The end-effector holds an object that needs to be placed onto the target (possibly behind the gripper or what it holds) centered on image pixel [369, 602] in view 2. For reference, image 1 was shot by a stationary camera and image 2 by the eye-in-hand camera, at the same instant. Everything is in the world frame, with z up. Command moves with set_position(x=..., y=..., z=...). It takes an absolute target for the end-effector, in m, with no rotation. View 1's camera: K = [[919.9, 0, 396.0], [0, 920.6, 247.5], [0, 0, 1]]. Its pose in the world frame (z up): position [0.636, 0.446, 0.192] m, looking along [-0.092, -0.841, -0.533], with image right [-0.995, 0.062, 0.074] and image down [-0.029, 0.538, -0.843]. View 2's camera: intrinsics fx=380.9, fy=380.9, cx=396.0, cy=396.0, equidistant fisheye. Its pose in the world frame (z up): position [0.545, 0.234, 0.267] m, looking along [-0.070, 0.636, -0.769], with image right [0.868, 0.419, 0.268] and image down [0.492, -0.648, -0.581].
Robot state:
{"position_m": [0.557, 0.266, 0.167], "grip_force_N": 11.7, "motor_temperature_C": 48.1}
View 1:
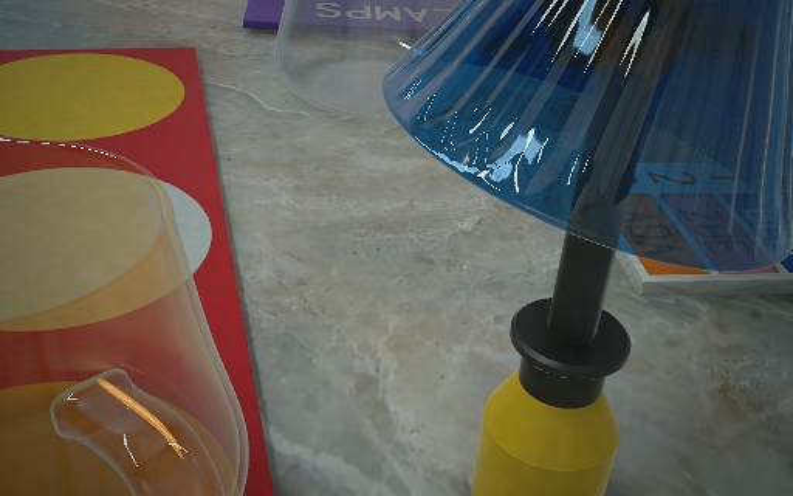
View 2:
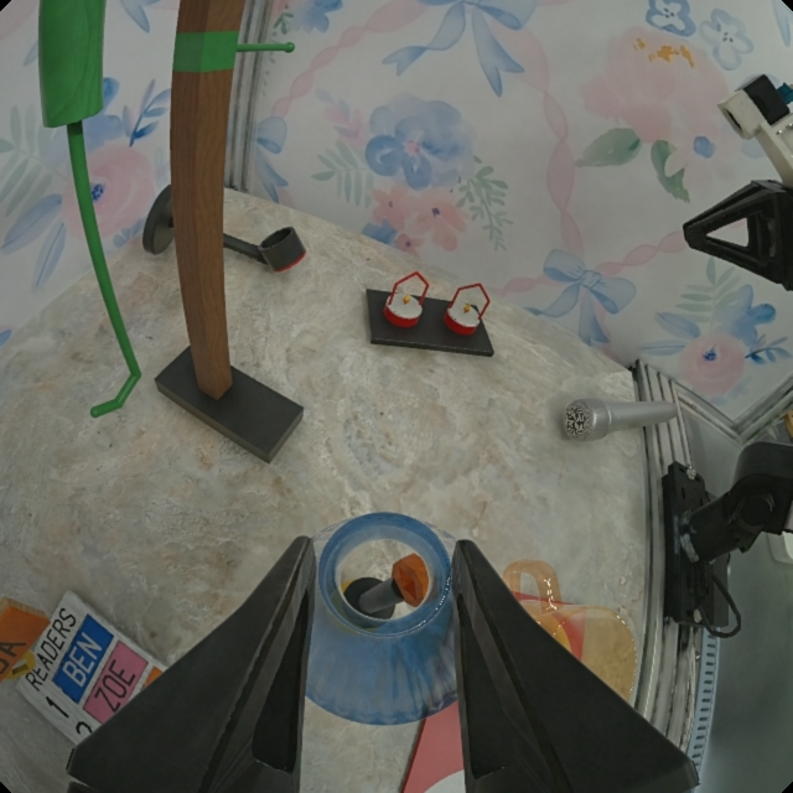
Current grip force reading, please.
11.7 N
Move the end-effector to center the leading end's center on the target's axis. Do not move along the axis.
set_position(x=0.555, y=0.277, z=0.167)
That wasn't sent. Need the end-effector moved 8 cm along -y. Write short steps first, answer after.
Now at [0.557, 0.266, 0.167]
Move by [0.000, -0.080, 0.000]
x: 0.557 + 0.000 = 0.557
y: 0.266 - 0.080 = 0.186
z: 0.167 + 0.000 = 0.167
Answer: set_position(x=0.557, y=0.186, z=0.167)
